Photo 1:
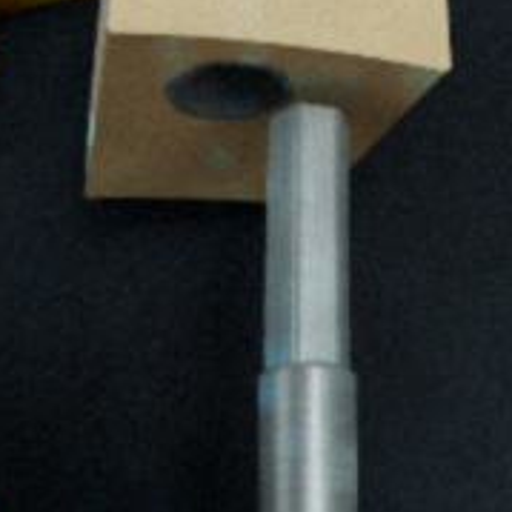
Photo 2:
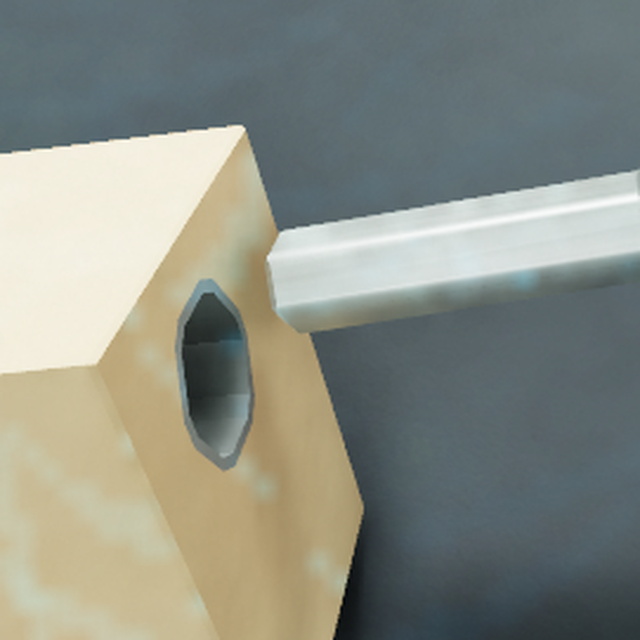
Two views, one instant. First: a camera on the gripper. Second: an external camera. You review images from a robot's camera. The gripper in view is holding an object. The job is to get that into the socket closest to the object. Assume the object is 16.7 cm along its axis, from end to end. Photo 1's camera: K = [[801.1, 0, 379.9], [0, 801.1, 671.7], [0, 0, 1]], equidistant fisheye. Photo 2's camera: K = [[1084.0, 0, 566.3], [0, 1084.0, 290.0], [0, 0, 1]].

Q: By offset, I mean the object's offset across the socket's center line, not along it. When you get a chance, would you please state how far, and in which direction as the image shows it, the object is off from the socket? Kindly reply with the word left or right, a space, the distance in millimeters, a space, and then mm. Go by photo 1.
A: right 10.8 mm

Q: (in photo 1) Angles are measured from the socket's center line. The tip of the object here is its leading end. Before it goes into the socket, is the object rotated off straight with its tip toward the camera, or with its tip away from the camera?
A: It's rotated with its tip away from the camera.

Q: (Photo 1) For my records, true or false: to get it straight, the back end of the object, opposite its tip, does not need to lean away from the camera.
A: False

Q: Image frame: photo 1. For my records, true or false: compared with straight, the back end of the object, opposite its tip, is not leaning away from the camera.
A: True
